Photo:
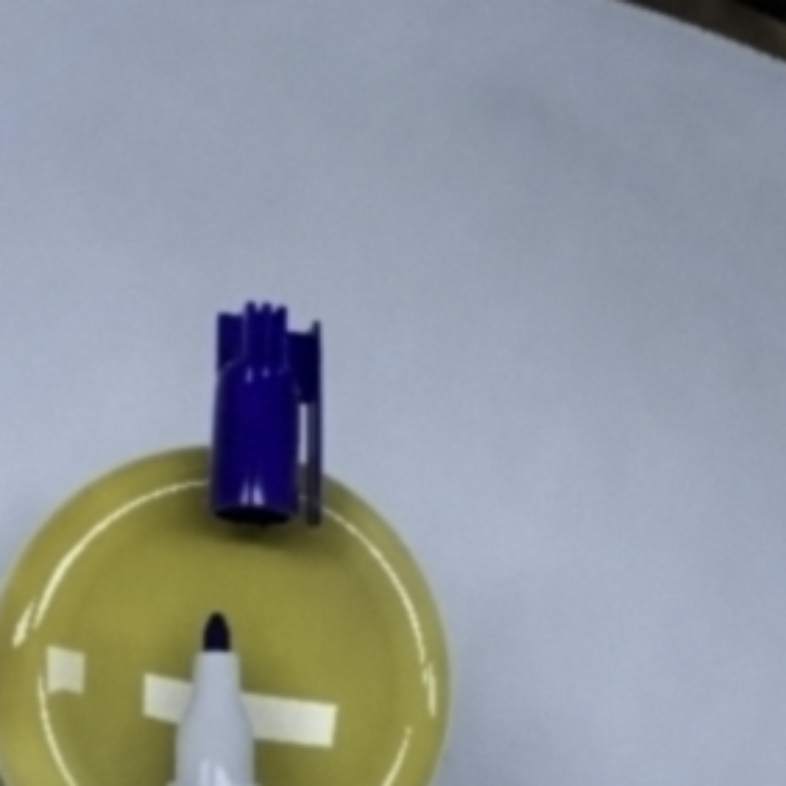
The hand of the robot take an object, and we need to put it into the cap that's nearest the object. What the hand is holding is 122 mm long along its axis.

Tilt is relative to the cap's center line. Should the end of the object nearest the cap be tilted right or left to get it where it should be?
right

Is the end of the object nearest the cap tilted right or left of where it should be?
left

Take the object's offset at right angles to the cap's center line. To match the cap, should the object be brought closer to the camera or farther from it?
Farther

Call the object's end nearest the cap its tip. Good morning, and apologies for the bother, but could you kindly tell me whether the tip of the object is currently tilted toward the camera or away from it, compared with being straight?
Away
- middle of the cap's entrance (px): (252, 516)
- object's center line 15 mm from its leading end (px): (216, 701)
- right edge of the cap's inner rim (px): (290, 519)
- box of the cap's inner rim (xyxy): [214, 506, 290, 525]
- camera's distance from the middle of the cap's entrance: 18.6 cm

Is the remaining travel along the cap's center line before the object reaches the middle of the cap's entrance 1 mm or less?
no
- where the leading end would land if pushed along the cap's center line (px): (222, 504)
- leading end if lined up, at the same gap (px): (246, 619)
